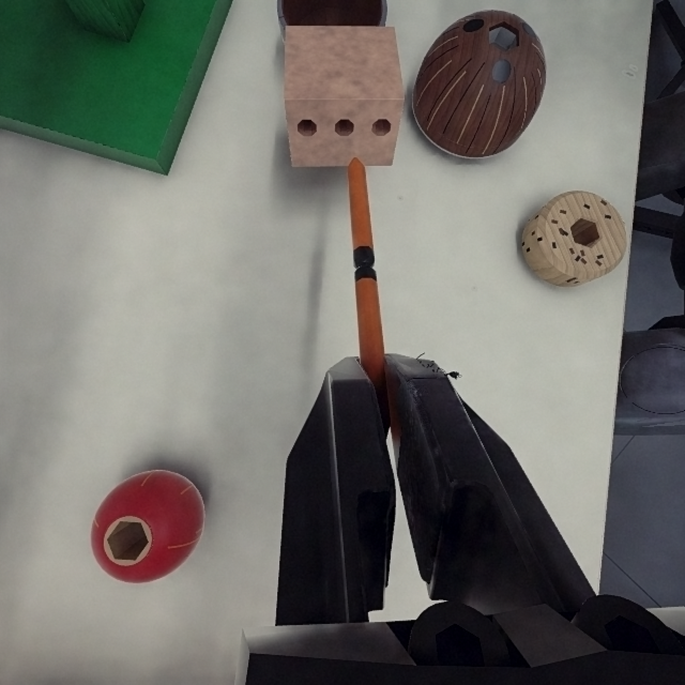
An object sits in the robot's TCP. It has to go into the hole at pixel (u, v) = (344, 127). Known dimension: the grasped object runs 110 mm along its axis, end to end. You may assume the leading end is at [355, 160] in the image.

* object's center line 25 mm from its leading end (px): [359, 203]
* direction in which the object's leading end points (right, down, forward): [-0.03, -0.85, 0.52]
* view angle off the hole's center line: 39°
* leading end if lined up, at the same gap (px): [346, 171]
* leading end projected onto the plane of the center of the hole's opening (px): [352, 116]
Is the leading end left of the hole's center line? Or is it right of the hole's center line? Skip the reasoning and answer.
right
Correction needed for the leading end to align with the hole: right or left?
left
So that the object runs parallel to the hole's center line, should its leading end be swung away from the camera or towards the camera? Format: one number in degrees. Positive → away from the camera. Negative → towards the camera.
-10
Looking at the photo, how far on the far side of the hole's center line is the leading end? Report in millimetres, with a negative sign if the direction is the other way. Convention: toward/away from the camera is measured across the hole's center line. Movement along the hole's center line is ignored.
-5.1
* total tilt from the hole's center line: 10°
